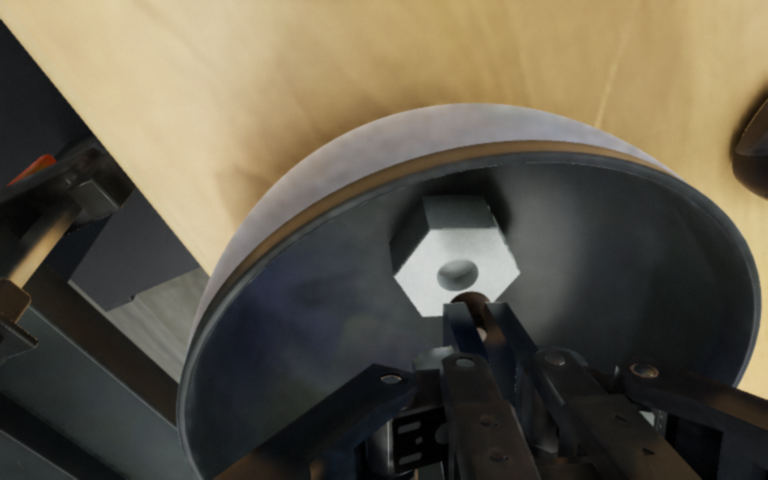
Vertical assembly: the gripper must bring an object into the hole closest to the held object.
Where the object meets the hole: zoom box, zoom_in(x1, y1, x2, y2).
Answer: zoom_in(390, 200, 530, 340)
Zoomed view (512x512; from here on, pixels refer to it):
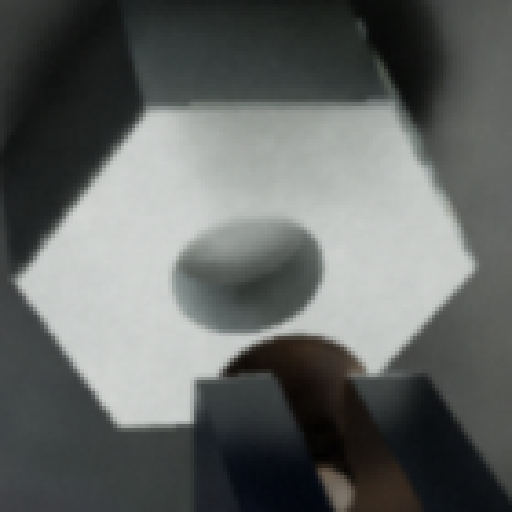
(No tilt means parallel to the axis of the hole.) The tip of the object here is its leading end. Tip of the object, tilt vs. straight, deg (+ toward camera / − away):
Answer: -6°
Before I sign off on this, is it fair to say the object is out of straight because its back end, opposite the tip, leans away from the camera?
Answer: No
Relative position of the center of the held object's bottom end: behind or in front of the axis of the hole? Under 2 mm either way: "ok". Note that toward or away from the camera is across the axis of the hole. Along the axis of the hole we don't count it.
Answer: in front
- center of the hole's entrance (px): x=247, y=275
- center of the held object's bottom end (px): x=289, y=398
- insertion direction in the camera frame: [-0.07, -0.57, 0.82]
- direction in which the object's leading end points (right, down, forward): [-0.02, -0.50, 0.87]
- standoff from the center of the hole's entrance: 23 mm
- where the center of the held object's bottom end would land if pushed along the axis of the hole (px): x=246, y=248
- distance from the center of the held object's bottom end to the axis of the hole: 4 mm
